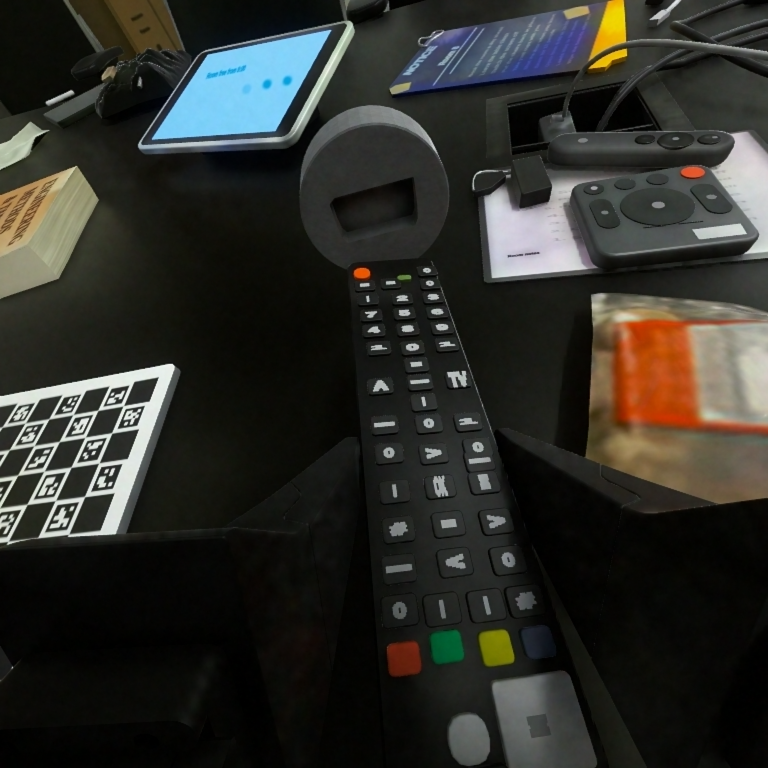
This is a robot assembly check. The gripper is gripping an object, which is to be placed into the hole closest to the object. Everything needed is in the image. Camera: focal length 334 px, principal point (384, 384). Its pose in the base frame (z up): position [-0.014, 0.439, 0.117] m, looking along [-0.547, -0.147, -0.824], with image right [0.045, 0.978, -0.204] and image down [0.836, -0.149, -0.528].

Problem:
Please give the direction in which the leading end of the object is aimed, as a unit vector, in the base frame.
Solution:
[-1.00, -0.07, 0.00]
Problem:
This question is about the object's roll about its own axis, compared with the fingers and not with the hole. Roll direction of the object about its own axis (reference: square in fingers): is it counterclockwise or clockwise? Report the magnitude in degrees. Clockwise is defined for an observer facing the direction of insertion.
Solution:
clockwise, 3°
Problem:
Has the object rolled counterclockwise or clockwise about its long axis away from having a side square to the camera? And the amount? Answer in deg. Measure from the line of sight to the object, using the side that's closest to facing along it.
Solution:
clockwise, 10°
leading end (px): (388, 275)
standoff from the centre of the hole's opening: 35 mm
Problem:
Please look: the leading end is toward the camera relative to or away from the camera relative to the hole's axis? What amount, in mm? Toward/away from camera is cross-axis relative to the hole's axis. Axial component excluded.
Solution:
away, 12 mm
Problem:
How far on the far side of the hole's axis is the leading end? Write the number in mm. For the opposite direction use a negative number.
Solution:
12
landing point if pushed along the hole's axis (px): (380, 233)
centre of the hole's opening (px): (375, 212)
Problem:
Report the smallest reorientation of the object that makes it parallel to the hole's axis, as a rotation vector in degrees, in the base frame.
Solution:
[0, 0, 0]
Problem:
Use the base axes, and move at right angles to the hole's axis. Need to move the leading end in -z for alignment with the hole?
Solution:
no
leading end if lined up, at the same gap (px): (383, 254)
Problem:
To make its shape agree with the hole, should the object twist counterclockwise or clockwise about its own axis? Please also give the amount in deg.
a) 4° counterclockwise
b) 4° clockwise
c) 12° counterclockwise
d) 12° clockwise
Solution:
c
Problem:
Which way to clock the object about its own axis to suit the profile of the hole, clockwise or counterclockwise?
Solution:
counterclockwise
